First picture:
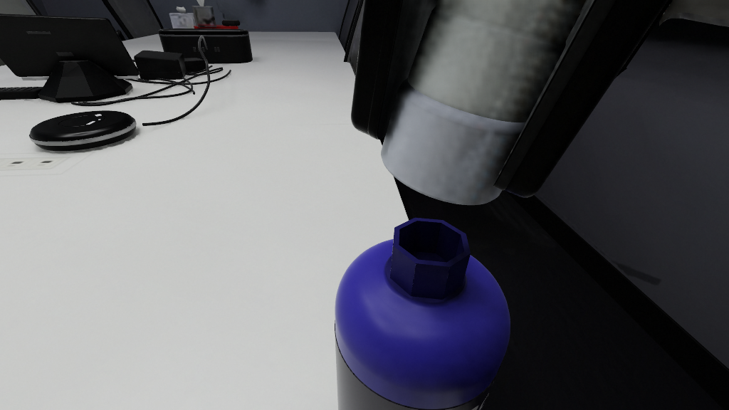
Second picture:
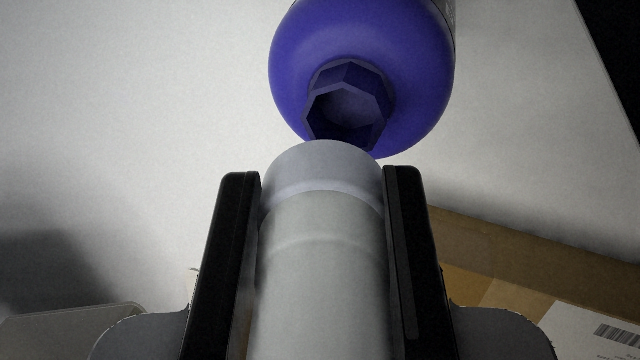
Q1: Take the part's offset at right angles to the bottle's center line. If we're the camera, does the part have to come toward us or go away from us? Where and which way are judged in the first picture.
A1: away from us

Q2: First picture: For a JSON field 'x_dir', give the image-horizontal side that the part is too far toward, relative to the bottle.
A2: left

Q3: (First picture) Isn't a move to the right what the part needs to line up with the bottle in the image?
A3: Yes

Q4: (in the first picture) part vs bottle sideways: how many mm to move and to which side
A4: 0.7 mm, right

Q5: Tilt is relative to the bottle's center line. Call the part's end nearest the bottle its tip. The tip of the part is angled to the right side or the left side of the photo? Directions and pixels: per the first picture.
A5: It is angled to the left side.
